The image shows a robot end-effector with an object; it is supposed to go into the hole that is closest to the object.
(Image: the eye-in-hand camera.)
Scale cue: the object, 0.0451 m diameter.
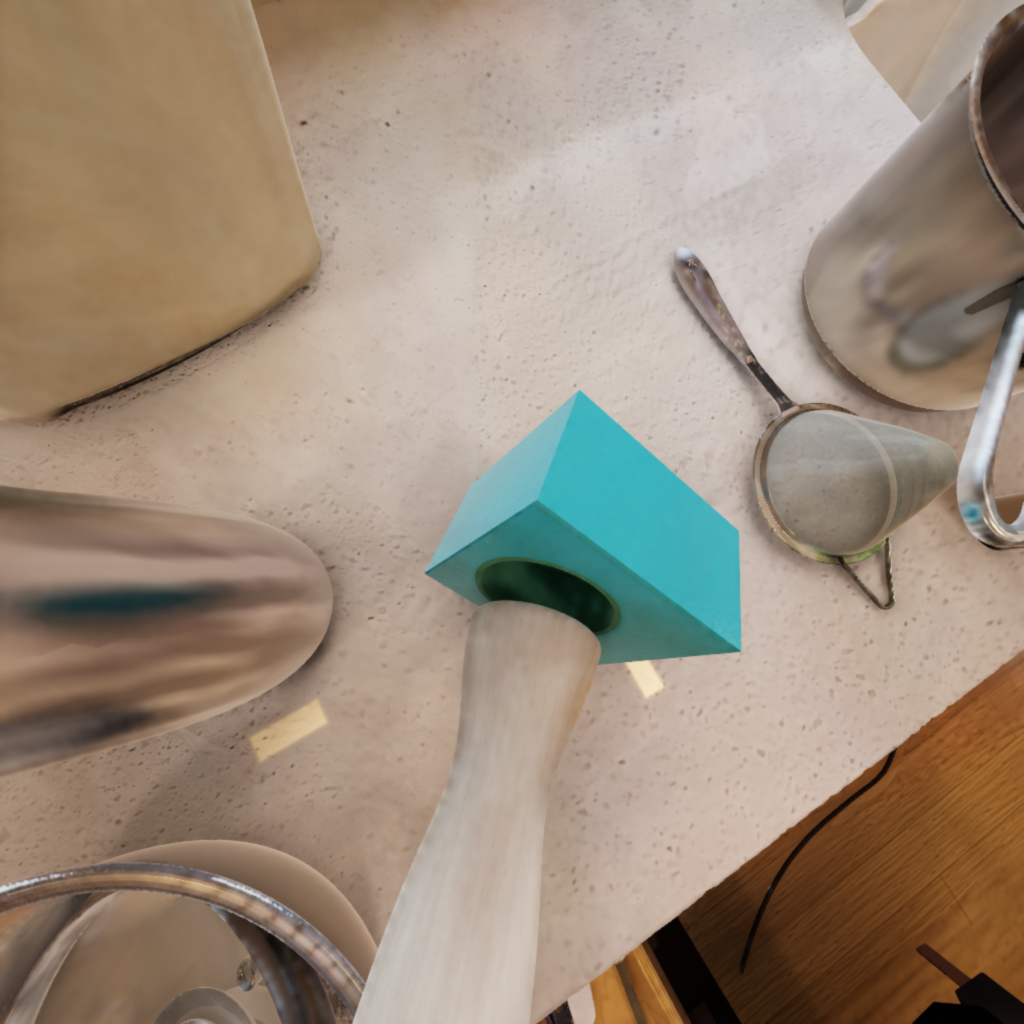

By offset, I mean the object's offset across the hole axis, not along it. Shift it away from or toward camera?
Toward
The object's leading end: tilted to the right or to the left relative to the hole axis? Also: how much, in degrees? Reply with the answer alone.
Left, 3.1 degrees
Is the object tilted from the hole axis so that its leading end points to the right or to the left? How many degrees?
Left, 3.1 degrees
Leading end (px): (536, 628)
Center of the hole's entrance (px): (544, 600)
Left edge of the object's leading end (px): (476, 610)
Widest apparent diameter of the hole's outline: 140 px
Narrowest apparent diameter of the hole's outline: 60 px
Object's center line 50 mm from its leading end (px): (494, 799)
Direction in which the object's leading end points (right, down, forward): [0.27, -0.76, 0.59]
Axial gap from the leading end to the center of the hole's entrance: 6.9 mm
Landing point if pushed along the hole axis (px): (541, 610)
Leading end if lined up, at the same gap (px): (539, 619)
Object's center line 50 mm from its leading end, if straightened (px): (484, 795)
